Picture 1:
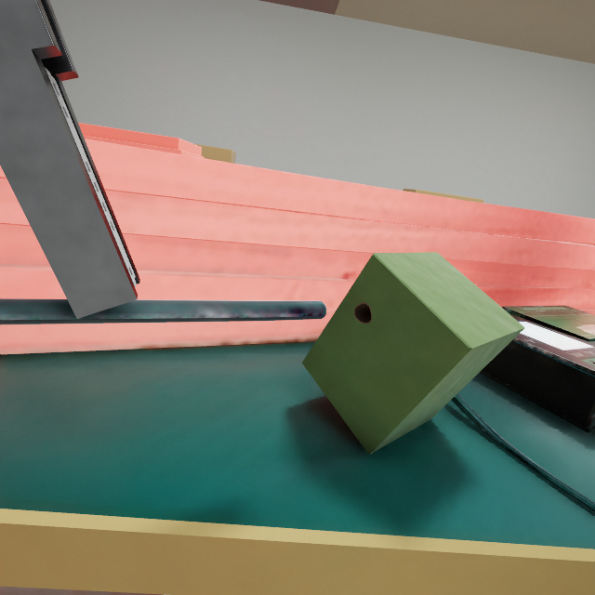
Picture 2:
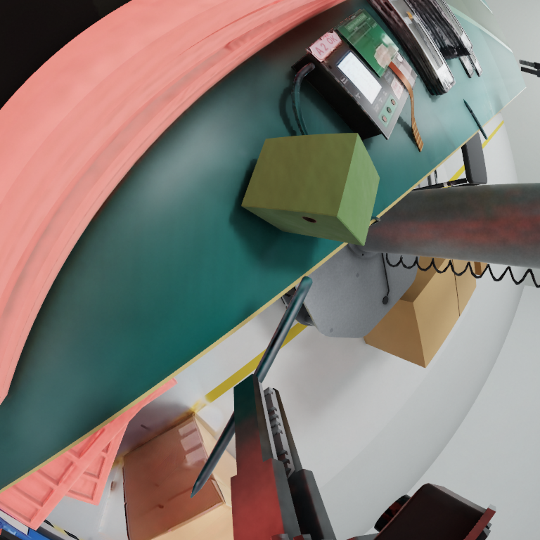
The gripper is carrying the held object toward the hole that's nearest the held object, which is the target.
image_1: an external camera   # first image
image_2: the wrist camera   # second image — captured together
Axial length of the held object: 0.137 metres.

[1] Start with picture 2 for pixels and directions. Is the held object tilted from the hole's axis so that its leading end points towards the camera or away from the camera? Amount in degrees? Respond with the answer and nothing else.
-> Away, 8°
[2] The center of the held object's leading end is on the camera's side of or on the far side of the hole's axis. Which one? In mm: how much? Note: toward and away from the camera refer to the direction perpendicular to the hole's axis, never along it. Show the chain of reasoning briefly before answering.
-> Picture 2: leading end at (308, 277), hole at (309, 219)
Picture 1: leading end at (323, 310), hole at (362, 314)
Let g be the gap along the axis, d the offset away from picture 2's camera, and s the offset to the right in picture 2
s ≈ 8.1 mm
In picture 2 it looks 26.4 mm out along the axis: 0.97 g + 0.26 d - 0.01 s = 26.4
In picture 1 it looks -3.3 mm across the axis (down is positive): 0.99 d - 0.13 s = -3.3
Solving: g = 27.9 mm, d = -2.3 mm
=> Camera's side, 2.3 mm
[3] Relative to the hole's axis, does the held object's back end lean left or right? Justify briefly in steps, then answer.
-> Leading end at (308, 277)
50 mm back along its center line: (261, 371)
If it were straight, that would be at (277, 374)
The difference has a component of 15.4 px left
At about 2.08 px/mm, that's 15.4 / 2.08 = 7.4 mm
Its back end leans asin(7.4 / 50) = 9° that way, so its leading end points right
=> Left
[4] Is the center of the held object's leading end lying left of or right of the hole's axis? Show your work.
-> Leading end at (308, 277), hole at (309, 219)
Gap along the axis ≈ 28.0 mm
Pushed straight in, it lands at (325, 223)
Its miss has a component of 16.2 px right
Scale that way ≈ 2.01 px/mm
Offset = 16.2 / 2.01 = 8.1 mm
=> Right
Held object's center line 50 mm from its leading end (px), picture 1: (149, 310)
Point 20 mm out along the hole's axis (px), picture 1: (325, 320)
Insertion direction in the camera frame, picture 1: [0.73, -0.08, 0.68]
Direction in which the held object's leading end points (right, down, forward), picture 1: [0.84, 0.01, 0.54]
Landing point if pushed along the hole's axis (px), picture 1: (378, 301)
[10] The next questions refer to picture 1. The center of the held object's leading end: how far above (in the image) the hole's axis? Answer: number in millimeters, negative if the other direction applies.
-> 3.4
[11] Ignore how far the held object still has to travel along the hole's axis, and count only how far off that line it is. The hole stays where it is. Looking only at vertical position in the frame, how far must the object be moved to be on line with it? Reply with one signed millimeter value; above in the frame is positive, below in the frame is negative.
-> -3.4 mm
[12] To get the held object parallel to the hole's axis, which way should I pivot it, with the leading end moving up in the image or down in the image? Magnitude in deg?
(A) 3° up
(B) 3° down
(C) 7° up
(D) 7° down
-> C
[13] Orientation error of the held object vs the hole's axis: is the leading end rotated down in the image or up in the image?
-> Down
